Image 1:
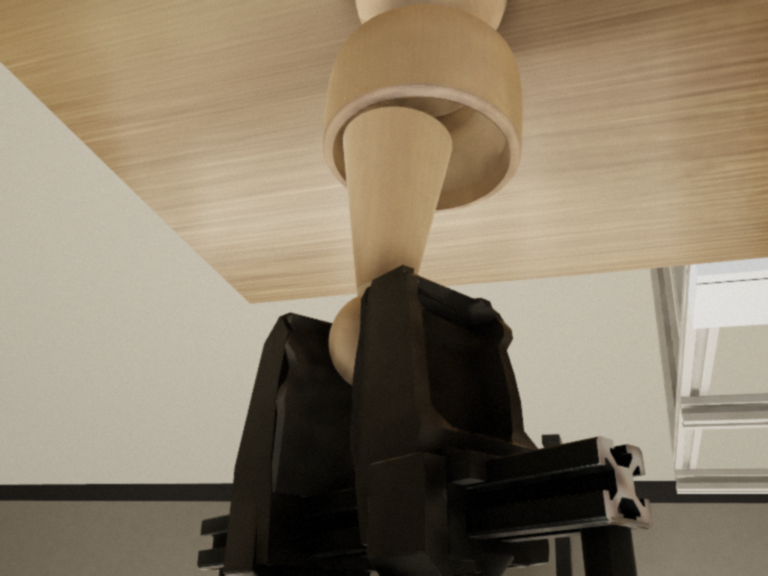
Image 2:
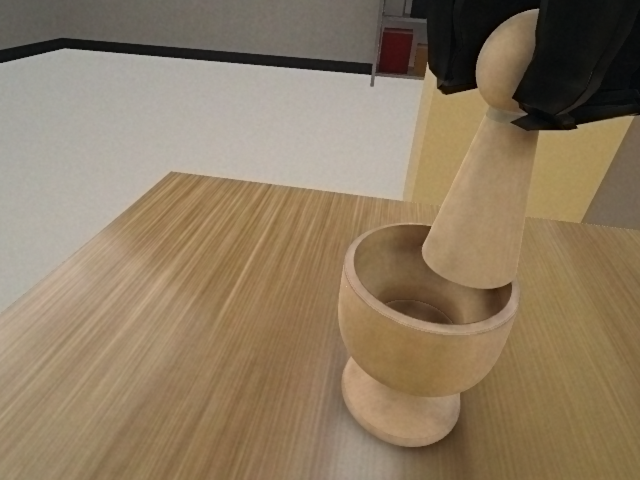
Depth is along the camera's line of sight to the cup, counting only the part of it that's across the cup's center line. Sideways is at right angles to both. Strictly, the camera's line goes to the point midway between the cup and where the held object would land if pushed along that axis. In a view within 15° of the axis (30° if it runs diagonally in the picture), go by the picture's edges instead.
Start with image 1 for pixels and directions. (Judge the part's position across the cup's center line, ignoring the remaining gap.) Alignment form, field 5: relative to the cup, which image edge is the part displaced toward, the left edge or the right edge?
Left edge

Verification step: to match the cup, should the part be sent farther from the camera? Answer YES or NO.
YES

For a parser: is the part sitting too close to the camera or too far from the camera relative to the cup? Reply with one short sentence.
It is too close to the camera.
